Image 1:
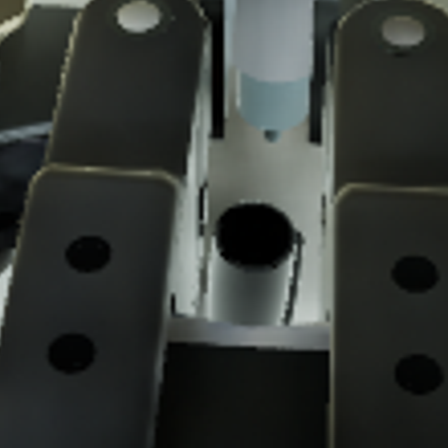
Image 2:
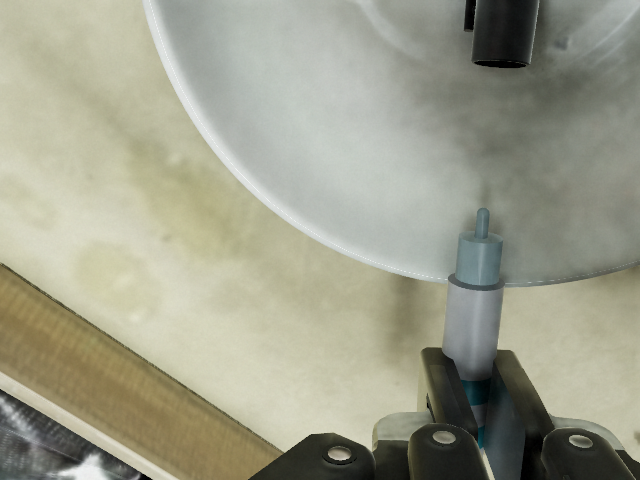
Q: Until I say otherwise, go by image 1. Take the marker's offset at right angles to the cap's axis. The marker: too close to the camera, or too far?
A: Too close
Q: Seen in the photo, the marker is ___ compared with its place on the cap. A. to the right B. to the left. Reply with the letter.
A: A
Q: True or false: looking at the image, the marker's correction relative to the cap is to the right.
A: False
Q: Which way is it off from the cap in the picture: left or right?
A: Right
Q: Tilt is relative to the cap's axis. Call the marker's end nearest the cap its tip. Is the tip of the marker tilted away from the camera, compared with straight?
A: No
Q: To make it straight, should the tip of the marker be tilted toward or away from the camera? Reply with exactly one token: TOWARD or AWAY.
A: AWAY
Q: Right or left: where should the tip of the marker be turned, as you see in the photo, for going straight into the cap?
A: left
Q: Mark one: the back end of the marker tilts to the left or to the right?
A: left
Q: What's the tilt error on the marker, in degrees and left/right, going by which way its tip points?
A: 3.6° right
